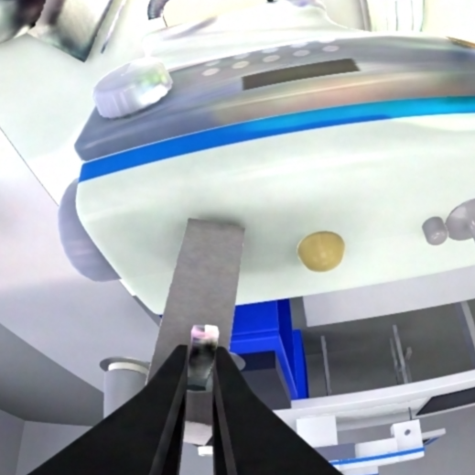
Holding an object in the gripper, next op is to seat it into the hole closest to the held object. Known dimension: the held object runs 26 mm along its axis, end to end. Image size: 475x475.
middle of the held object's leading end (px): (197, 372)
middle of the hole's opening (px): (196, 380)
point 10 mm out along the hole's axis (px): (199, 370)
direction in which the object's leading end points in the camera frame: [-0.10, 0.67, 0.74]
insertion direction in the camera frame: [-0.12, 0.59, 0.80]
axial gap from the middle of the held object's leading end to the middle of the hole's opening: 1.9 mm
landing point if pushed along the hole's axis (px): (197, 374)

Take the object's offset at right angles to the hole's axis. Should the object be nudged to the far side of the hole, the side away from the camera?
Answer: No

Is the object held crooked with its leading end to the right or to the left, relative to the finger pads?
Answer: left

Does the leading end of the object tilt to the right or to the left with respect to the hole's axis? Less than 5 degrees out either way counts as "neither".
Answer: neither

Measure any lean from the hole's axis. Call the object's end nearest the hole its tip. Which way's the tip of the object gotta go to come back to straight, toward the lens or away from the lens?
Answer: Away

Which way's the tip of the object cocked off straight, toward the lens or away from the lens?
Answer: Toward
